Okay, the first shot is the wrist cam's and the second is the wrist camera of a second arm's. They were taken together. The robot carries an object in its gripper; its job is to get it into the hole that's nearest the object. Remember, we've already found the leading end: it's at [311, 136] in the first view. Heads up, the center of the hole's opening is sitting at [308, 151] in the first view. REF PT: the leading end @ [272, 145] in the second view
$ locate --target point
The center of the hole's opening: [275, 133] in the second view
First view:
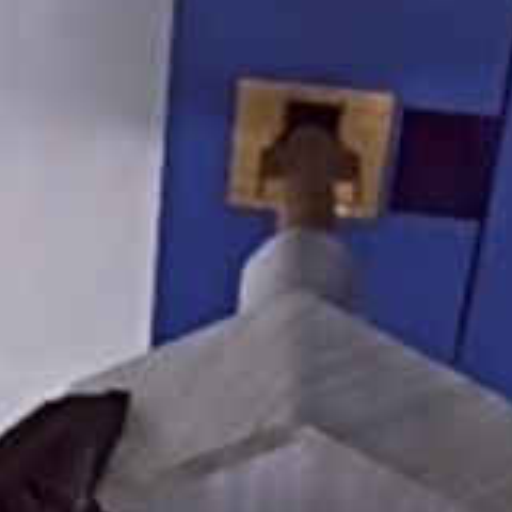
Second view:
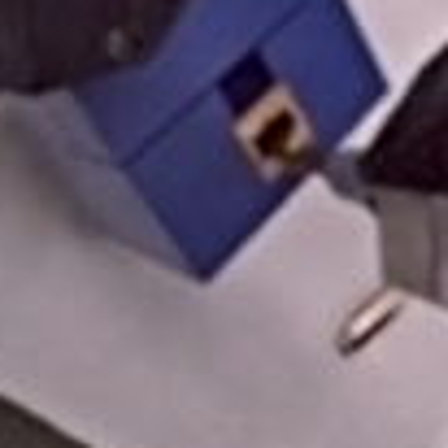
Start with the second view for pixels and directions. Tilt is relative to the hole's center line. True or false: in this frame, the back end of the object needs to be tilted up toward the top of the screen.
True
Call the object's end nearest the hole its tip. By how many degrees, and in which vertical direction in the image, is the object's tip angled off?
3.9° up
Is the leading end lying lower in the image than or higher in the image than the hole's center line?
lower
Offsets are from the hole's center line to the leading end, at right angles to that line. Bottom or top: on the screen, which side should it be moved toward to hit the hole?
top
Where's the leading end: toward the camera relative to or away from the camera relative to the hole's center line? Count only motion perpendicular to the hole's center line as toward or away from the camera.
toward
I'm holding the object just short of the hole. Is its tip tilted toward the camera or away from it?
Away from the camera.
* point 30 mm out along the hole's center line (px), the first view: [305, 325]
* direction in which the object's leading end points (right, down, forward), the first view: [0.09, -0.40, 0.91]
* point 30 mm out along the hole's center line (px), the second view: [359, 151]
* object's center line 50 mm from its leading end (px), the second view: [416, 195]
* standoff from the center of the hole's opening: 2.7 mm
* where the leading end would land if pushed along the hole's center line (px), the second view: [265, 143]
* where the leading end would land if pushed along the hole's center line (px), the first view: [311, 122]
